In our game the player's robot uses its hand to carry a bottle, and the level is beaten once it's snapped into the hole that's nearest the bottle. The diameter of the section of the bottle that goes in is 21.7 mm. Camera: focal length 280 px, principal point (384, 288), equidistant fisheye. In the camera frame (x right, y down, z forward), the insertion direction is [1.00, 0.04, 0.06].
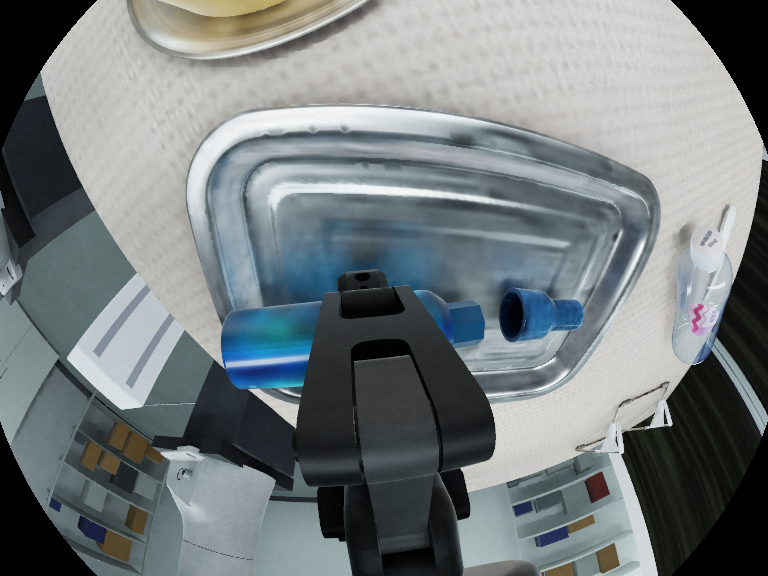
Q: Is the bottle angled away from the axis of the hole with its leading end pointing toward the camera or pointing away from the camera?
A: Away
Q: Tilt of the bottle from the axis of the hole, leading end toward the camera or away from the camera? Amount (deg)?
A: 3° away
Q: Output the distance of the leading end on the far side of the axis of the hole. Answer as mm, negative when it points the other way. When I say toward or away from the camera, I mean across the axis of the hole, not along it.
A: 4.3
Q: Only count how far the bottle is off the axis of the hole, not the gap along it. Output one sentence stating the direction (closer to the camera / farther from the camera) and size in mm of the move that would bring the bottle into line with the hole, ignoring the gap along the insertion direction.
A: Move it 4.3 mm closer to the camera.
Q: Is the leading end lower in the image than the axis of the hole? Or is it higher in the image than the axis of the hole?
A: Lower
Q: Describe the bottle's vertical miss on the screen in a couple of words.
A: Too far down
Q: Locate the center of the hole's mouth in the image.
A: (510, 315)
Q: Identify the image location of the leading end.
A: (475, 322)
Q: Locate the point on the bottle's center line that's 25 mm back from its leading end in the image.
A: (429, 329)
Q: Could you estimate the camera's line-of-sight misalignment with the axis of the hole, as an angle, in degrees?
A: 60
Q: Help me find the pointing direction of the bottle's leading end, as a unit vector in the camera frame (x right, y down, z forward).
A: [0.99, -0.11, 0.13]
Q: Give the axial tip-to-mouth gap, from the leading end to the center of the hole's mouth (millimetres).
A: 19.2
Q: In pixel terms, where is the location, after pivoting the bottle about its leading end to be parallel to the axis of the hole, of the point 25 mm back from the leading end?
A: (428, 321)
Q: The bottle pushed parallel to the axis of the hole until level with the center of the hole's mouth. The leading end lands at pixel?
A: (507, 322)
